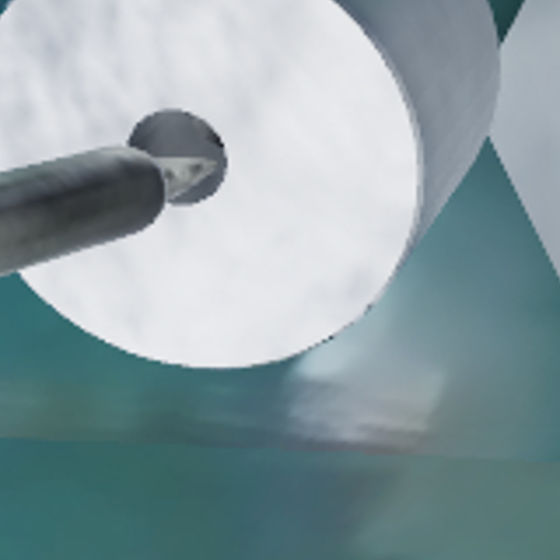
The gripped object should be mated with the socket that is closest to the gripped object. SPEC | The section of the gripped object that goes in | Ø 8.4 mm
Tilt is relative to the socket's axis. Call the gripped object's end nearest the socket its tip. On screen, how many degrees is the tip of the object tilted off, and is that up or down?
7°, down

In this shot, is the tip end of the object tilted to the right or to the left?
It's tilted to the right.

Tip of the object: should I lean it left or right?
Left.
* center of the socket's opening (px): [176, 157]
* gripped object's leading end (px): [213, 164]
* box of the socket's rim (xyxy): [126, 109, 227, 205]
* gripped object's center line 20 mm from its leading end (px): [104, 194]
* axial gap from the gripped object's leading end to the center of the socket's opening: 1.5 mm
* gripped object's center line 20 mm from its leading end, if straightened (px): [144, 233]
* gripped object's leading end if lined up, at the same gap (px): [171, 162]
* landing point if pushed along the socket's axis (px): [217, 160]
